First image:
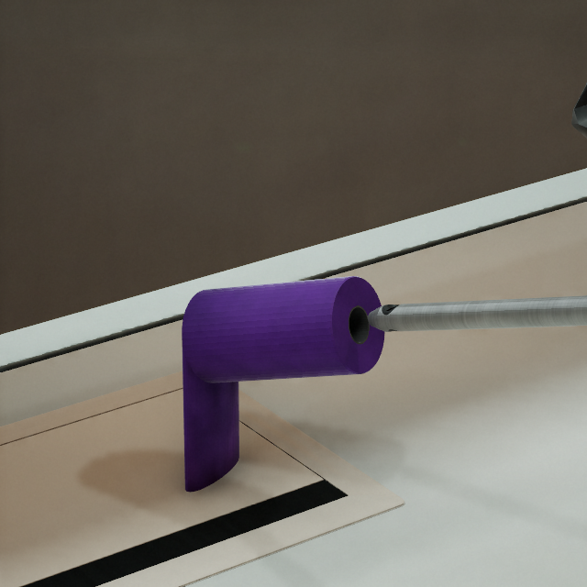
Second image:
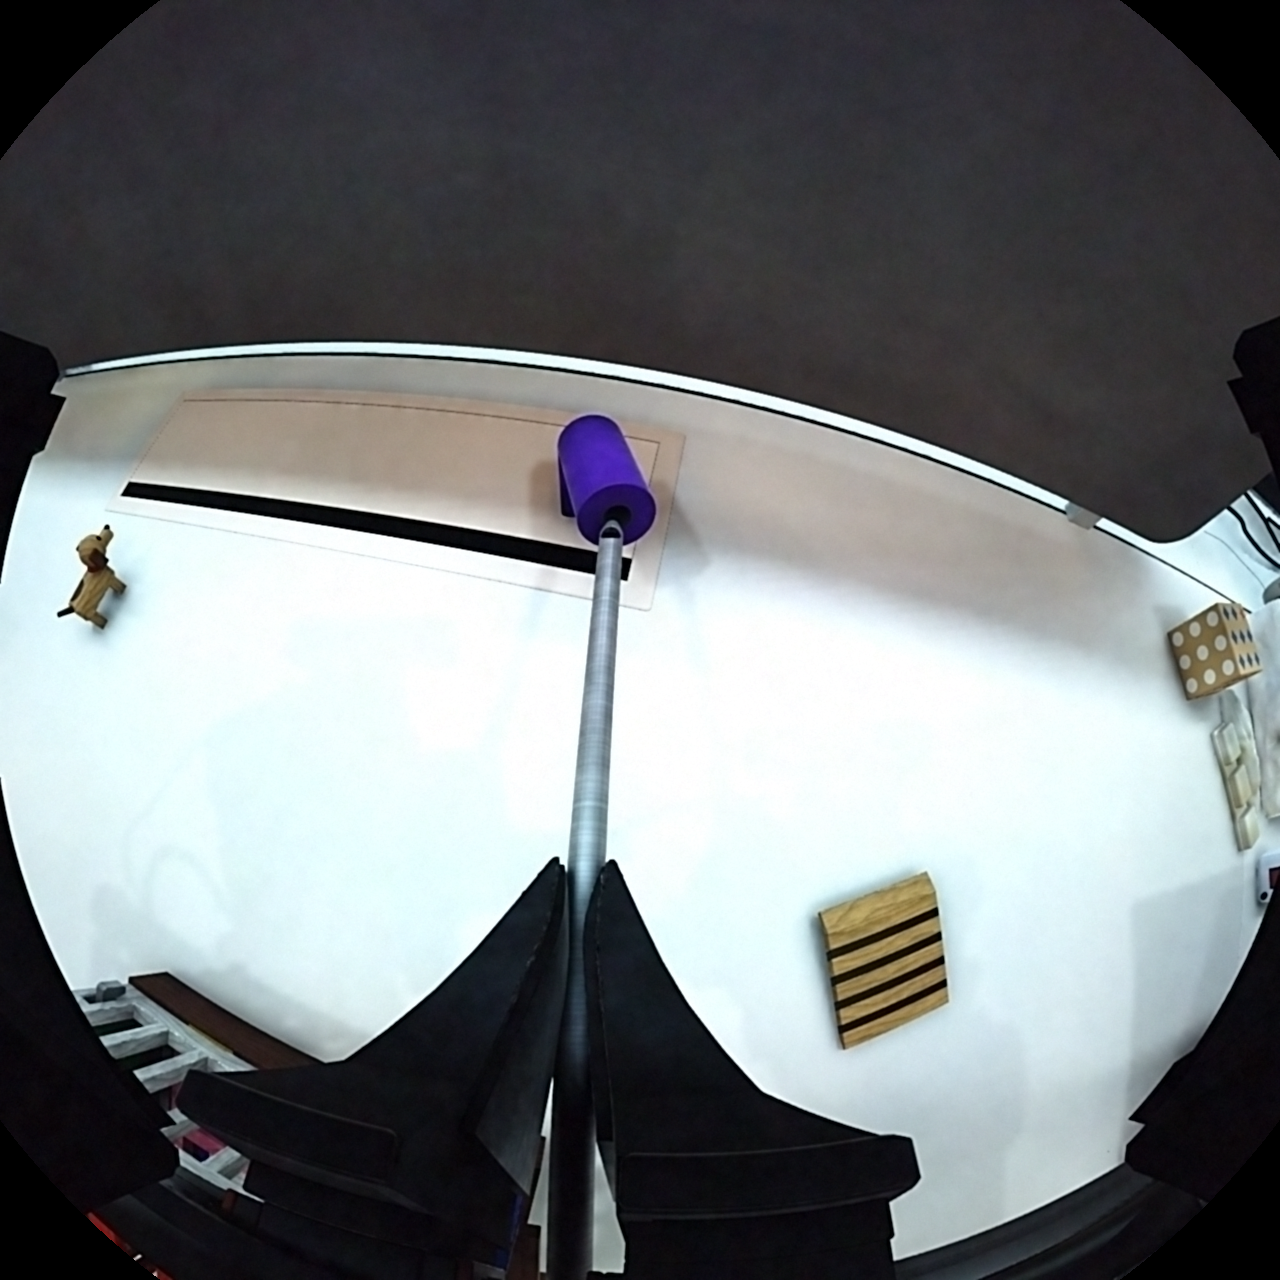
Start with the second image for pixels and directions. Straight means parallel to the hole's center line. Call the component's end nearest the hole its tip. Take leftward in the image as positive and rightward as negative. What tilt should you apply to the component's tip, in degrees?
13.4°
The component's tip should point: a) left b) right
a
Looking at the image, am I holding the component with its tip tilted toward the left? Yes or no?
No
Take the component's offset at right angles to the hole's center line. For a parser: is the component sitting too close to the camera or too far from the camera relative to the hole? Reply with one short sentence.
It is too close to the camera.
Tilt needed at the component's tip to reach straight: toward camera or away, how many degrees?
Toward, 7.2°
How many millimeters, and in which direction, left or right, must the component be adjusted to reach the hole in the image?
2.6 mm, right
